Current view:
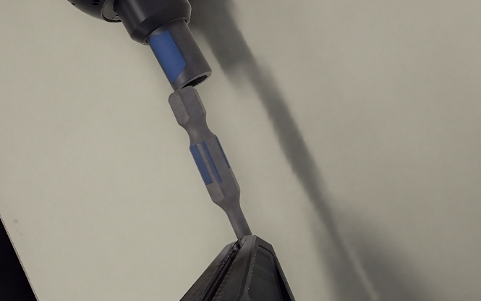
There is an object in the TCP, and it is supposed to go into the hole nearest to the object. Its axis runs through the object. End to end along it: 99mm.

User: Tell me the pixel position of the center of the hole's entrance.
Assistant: [194, 82]

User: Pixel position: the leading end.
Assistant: [180, 90]

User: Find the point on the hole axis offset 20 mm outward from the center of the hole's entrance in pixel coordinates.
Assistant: [234, 156]

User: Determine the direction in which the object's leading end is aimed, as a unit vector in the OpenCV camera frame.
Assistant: [-0.40, -0.91, 0.01]

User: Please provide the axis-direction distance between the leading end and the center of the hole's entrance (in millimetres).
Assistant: 1.6

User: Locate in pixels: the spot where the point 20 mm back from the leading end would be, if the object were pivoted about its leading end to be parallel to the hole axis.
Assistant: [223, 169]

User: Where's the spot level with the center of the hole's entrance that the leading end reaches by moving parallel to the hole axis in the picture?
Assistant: [176, 84]

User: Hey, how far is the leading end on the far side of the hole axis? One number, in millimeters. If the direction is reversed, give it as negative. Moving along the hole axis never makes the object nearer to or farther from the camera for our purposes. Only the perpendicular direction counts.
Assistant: -8.5

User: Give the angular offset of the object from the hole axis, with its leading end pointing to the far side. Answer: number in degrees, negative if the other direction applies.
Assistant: -4

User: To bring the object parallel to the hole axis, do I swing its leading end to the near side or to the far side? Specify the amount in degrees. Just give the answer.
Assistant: 4° to the far side

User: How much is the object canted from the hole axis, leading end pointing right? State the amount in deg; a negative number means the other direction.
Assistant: +5

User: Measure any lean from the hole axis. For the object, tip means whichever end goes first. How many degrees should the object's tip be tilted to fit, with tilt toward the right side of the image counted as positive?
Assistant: -5°
